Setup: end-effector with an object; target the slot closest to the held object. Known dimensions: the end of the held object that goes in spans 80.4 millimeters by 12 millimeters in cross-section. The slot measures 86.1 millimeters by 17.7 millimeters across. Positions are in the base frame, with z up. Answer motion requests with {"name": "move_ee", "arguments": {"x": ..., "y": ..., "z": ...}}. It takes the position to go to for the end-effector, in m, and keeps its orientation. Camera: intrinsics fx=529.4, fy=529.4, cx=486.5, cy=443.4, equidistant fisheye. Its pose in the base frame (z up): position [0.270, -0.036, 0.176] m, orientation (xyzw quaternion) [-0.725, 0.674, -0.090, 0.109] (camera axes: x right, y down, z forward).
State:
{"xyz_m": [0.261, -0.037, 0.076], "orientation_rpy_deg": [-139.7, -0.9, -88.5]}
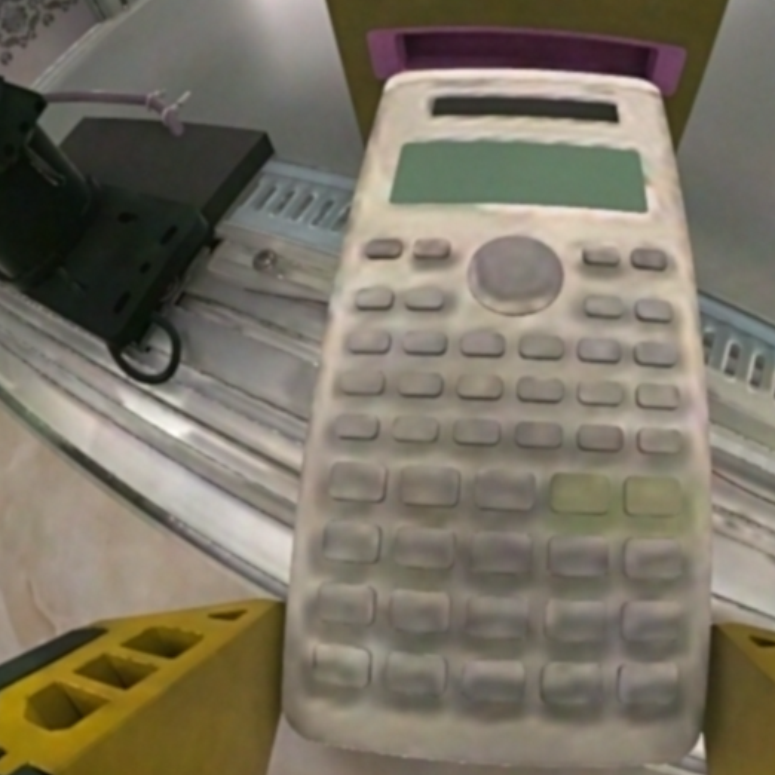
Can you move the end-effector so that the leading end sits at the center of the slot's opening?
{"name": "move_ee", "arguments": {"x": 0.282, "y": -0.037, "z": 0.074}}
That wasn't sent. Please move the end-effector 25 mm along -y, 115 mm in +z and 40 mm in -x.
{"name": "move_ee", "arguments": {"x": 0.221, "y": -0.062, "z": 0.191}}
